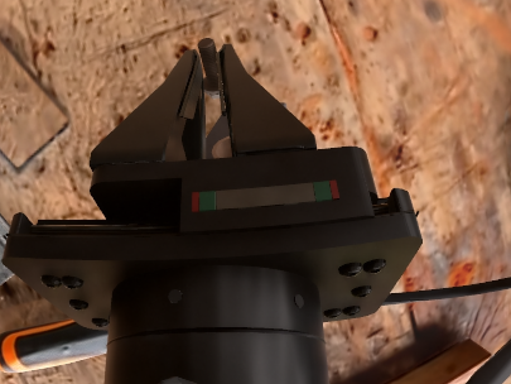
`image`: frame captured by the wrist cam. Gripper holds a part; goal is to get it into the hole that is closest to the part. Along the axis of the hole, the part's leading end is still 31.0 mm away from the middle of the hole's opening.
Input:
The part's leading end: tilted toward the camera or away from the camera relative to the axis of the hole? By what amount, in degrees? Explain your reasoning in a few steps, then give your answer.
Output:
If it were straight, the part would be seen about 59° from end-on
It's seen about 52° from end-on
Its rear end leans 59 - 52 = 7° toward the camera, so its leading end points away from the camera
Answer: Away, 7°

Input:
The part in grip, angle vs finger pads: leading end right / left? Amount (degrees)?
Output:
Right, 5°

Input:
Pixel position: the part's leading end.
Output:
(218, 92)

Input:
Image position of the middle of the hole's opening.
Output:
(232, 148)

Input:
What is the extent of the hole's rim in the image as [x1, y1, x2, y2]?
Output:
[215, 137, 249, 160]

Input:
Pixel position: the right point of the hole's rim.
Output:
(250, 144)

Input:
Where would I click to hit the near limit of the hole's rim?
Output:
(235, 159)

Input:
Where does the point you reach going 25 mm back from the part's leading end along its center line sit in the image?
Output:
(206, 44)

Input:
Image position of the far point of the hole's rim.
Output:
(230, 138)

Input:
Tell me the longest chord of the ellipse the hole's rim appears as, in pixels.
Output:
35 px

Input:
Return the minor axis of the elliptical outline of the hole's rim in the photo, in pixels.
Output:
21 px

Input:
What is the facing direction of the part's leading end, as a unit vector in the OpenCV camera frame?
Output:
[0.20, 0.76, 0.61]

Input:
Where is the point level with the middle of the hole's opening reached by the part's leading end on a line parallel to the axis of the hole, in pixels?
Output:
(232, 147)
